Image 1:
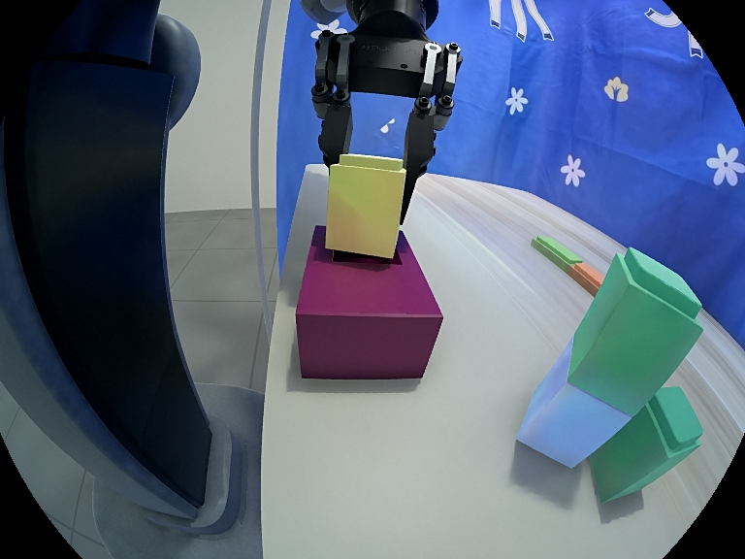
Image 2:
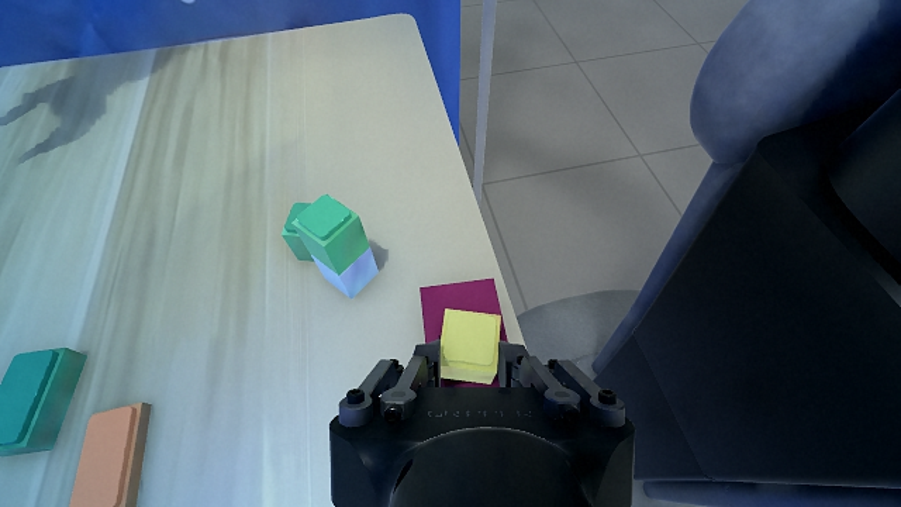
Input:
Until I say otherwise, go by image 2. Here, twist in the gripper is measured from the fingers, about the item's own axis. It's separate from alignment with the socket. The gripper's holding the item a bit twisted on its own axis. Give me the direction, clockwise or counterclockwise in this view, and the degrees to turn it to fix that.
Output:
Counterclockwise, 7°
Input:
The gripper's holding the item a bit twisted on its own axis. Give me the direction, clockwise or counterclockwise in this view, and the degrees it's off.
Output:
Clockwise, 7°
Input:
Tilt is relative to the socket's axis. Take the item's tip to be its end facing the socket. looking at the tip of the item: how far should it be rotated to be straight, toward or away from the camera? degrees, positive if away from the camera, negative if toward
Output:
-5°
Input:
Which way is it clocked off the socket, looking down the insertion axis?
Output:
Clockwise
